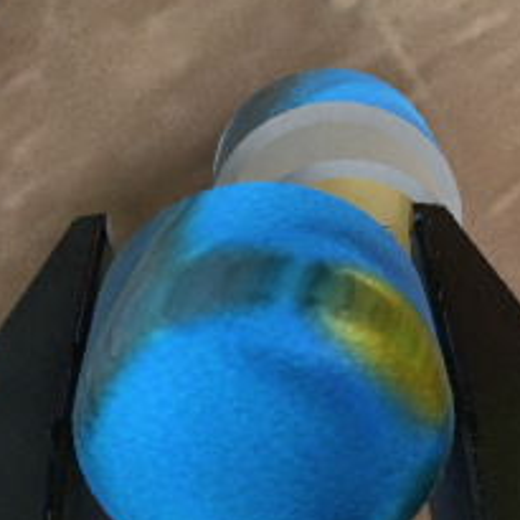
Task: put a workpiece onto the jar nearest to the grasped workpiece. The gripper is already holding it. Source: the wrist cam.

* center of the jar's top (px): [344, 276]
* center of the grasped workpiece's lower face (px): [261, 327]
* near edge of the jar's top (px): [334, 158]
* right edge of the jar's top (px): [468, 264]
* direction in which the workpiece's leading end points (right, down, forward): [0.00, -0.38, 0.92]
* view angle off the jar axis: 23°
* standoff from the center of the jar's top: 12 mm
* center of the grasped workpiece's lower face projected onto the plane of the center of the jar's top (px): [261, 282]
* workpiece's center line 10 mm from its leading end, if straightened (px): [262, 374]
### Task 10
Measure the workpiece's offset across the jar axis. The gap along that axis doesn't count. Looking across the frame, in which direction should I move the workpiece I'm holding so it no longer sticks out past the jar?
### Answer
To the right.
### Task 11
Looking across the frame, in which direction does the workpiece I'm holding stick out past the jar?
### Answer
To the left.
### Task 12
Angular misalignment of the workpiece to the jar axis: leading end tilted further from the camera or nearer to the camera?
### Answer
nearer
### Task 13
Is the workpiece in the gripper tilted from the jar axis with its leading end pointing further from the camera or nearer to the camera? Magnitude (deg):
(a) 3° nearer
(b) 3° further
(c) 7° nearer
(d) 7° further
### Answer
c
